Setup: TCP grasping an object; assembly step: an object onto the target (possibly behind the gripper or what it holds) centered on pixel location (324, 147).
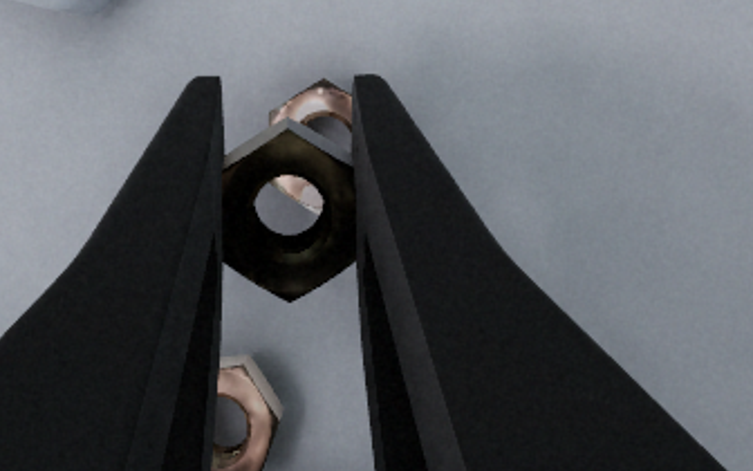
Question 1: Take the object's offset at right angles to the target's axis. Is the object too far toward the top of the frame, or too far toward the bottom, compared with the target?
Too far toward the bottom

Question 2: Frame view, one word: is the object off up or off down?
down

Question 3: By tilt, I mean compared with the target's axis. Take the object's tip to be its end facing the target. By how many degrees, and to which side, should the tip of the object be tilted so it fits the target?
6° to the right

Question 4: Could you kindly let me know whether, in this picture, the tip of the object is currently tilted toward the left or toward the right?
The tip is tilted toward the left.

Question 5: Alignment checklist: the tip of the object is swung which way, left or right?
left

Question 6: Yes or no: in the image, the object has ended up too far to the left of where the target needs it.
Yes

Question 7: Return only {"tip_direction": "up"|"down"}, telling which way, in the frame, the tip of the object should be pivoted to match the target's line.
{"tip_direction": "down"}
